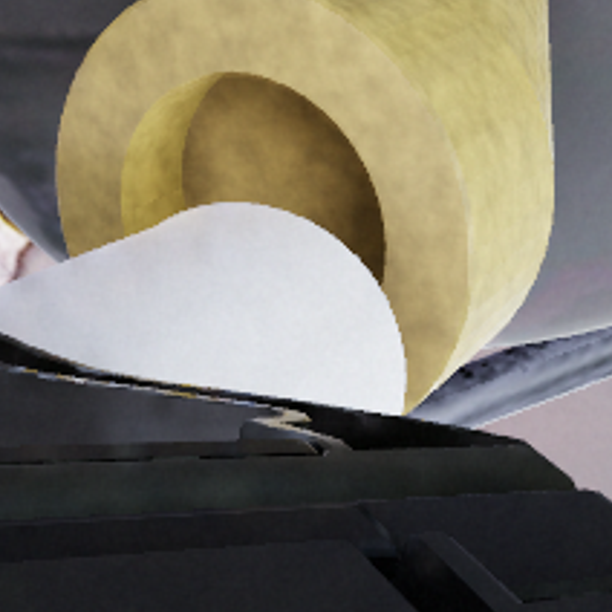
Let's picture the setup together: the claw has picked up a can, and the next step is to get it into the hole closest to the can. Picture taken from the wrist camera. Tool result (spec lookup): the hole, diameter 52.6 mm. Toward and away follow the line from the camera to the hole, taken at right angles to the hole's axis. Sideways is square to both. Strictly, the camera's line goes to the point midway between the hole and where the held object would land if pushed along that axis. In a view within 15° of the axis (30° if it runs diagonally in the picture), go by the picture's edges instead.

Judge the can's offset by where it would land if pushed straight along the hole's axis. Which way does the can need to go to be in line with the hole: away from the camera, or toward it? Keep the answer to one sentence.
It needs to go away from the camera.
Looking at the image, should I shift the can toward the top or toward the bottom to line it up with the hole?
Shift it toward the top of the image.
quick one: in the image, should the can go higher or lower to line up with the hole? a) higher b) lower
a
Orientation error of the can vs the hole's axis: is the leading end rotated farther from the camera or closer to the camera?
Farther
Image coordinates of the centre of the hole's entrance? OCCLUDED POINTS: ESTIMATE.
(246, 229)
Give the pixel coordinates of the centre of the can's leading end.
(249, 365)
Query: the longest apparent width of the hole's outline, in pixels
314
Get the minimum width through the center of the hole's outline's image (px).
250
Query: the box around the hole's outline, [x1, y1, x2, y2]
[121, 71, 385, 373]
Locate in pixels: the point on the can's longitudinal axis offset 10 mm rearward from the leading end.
(224, 382)
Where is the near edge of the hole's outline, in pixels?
(359, 155)
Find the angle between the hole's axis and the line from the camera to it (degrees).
37
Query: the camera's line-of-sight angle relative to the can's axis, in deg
27
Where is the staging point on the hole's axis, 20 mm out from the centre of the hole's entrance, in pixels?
(179, 265)
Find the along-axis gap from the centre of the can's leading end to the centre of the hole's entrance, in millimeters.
21
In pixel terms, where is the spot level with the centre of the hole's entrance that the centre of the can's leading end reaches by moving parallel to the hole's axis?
(313, 321)
